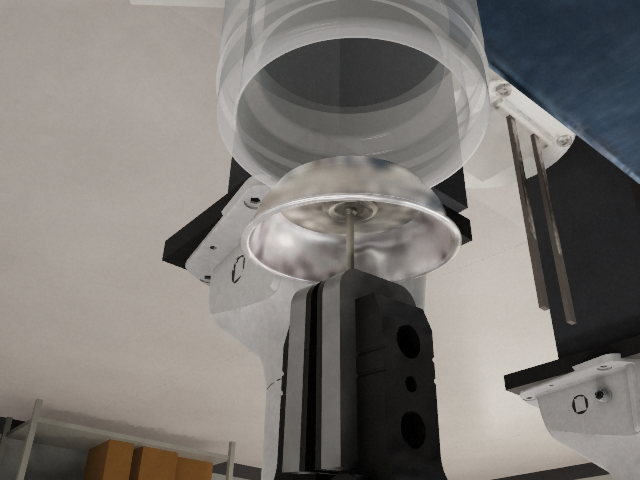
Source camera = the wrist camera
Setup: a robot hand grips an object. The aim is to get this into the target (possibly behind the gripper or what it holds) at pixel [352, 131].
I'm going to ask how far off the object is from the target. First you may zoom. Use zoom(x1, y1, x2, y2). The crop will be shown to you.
zoom(140, 0, 520, 380)
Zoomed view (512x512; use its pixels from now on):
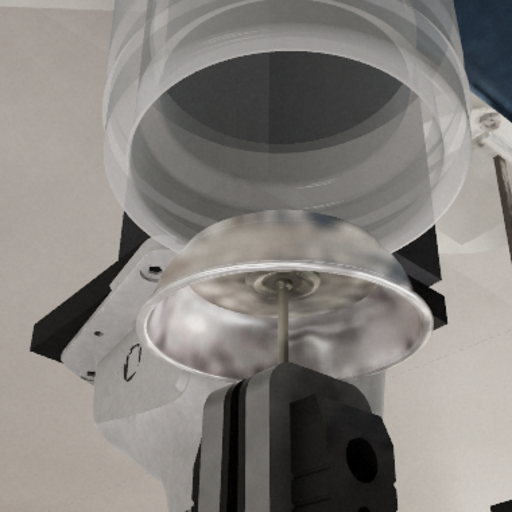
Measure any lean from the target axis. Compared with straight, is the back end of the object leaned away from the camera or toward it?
Away from the camera
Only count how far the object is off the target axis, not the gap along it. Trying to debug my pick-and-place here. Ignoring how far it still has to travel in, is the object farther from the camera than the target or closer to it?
Farther
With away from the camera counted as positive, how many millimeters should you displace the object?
-5.2 mm
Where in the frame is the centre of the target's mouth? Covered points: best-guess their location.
(286, 176)
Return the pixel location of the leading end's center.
(283, 254)
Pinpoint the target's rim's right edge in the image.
(445, 174)
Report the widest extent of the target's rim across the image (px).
316 px
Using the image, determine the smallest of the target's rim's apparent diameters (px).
212 px
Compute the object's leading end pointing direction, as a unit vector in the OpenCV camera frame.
[0.02, -0.91, 0.42]
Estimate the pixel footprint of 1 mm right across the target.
5.9
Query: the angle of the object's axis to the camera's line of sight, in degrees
61 deg
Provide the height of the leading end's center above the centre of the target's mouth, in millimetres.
12.5 mm
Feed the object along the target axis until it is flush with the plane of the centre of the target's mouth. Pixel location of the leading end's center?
(282, 196)
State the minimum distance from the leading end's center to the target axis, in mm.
5.2 mm
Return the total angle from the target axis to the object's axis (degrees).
7 deg
